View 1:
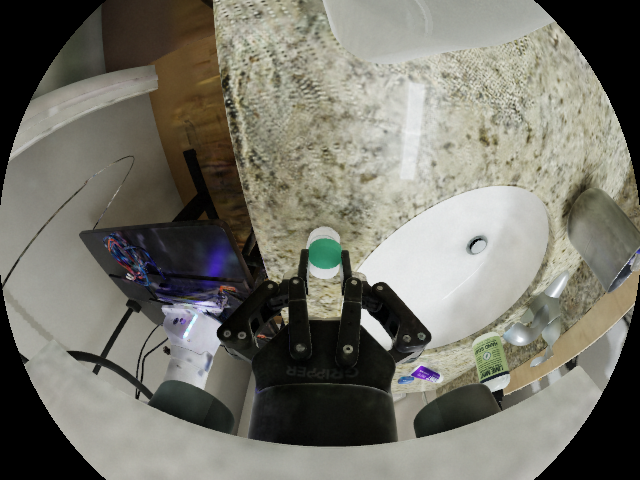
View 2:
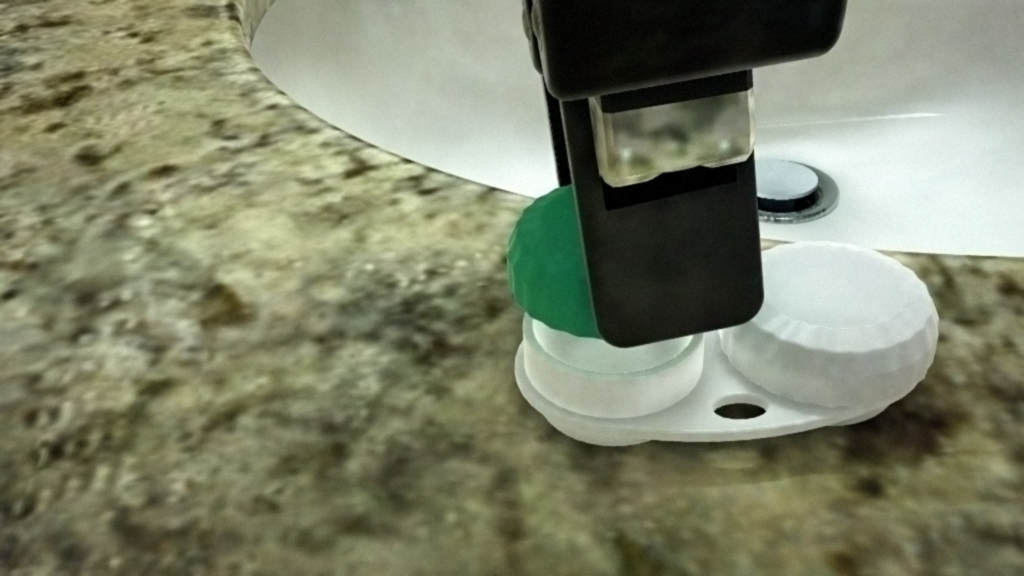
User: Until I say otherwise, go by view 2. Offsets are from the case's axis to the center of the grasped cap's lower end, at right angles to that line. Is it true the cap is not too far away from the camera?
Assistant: No
